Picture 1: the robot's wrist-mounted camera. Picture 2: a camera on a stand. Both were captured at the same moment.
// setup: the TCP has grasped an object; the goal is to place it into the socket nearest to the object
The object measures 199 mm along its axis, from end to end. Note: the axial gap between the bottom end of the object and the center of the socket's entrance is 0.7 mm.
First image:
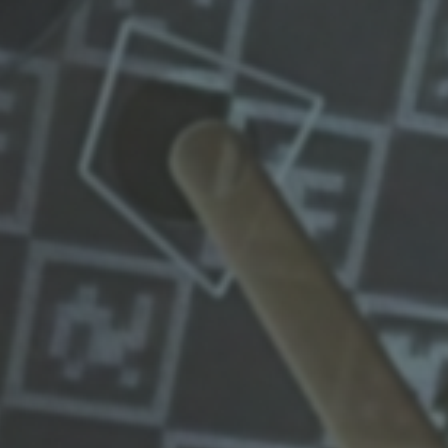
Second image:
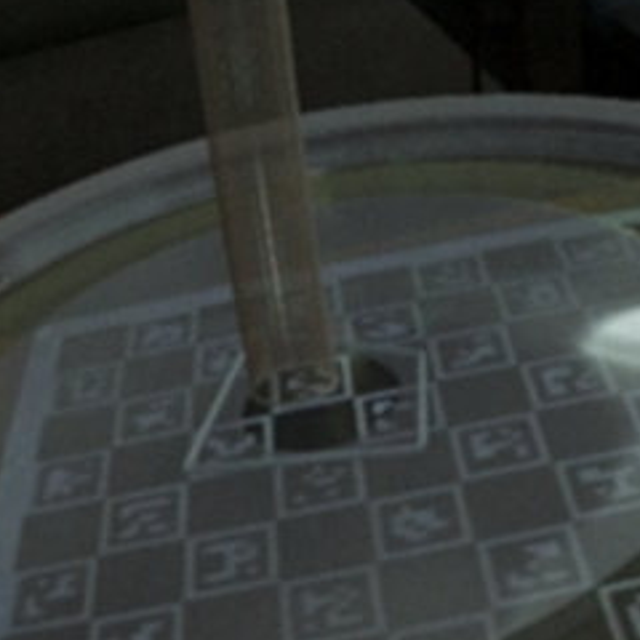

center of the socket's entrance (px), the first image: x=208, y=158
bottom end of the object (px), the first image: x=211, y=159
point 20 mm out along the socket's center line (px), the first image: x=294, y=239
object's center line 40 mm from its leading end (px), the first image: x=360, y=395
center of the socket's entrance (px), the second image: x=296, y=393
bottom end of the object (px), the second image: x=294, y=386
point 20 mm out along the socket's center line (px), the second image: x=237, y=119
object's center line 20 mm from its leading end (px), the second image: x=248, y=96
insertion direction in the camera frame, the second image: [0.05, 0.81, 0.59]
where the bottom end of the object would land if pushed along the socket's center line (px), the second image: x=296, y=394
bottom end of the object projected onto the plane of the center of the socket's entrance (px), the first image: x=208, y=157
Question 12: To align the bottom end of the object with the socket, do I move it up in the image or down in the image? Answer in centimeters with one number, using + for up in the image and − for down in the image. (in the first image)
-0.01
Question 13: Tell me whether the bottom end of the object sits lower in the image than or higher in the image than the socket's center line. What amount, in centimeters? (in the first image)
higher, 0.01 cm
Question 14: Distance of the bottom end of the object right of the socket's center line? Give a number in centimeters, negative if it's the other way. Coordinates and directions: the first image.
0.00
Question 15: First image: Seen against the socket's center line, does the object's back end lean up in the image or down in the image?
down
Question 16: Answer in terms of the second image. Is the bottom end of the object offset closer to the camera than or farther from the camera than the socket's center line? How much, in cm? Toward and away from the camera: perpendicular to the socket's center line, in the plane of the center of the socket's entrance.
closer, 0.01 cm
